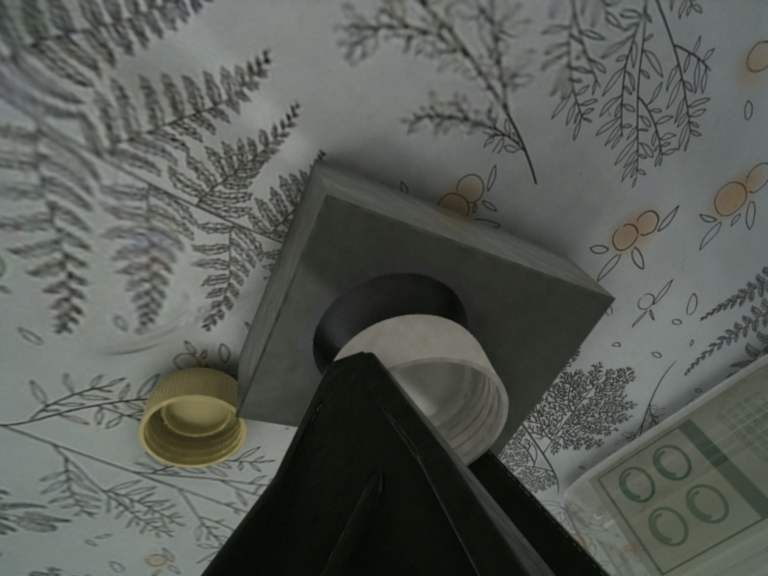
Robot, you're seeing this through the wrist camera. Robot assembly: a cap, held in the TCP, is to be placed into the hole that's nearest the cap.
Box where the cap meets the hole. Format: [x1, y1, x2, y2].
[240, 200, 510, 470]
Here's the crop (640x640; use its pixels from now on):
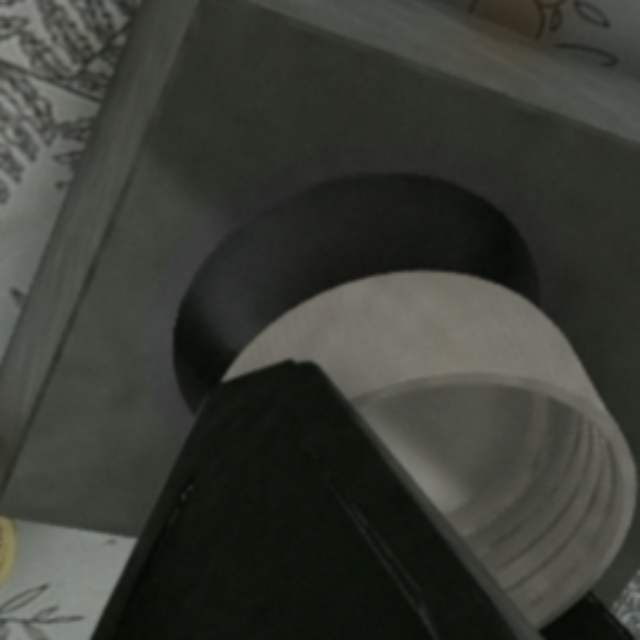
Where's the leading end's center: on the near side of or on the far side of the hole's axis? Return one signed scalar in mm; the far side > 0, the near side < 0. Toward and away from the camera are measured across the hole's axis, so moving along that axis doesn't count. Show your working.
Leading end at (392, 419), hole at (361, 336)
Gap along the axis ≈ 8.6 mm
Pushed straight in, it lands at (373, 367)
Its miss has a component of 33.3 px to the far side
Scale that way ≈ 6.95 px/mm
Offset = 33.3 / 6.95 = 4.8 mm
Final answer: 4.8
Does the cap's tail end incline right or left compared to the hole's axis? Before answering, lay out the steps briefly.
Leading end at (392, 419)
10 mm back along its center line: (414, 488)
If it were straight, that would be at (416, 486)
The difference has a component of 2.9 px left
At about 10.22 px/mm, that's 2.9 / 10.22 = 0.3 mm
Its tail end leans asin(0.3 / 10) = 2° that way, so its leading end points right
Final answer: left
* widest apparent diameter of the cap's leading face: 376 px
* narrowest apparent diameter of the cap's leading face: 271 px
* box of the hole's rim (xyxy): [173, 172, 540, 476]
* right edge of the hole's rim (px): (537, 271)
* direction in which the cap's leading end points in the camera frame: [-0.18, -0.53, 0.83]
